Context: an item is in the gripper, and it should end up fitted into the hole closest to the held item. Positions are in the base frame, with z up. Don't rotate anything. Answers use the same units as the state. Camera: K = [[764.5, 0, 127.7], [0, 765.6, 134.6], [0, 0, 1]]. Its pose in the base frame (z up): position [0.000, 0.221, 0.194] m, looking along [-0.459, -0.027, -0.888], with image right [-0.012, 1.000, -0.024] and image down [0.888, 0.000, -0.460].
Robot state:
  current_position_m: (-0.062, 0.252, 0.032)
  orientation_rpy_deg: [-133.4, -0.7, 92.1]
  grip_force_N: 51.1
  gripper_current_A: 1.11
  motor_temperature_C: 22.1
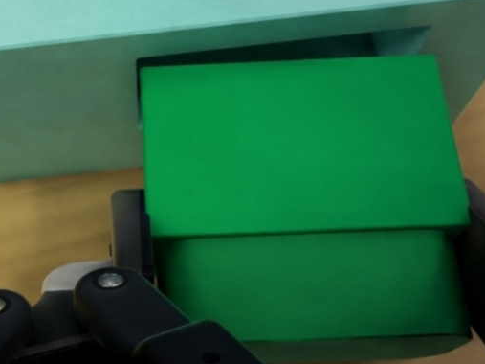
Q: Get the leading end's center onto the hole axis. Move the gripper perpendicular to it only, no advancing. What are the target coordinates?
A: (-0.062, 0.252, 0.032)
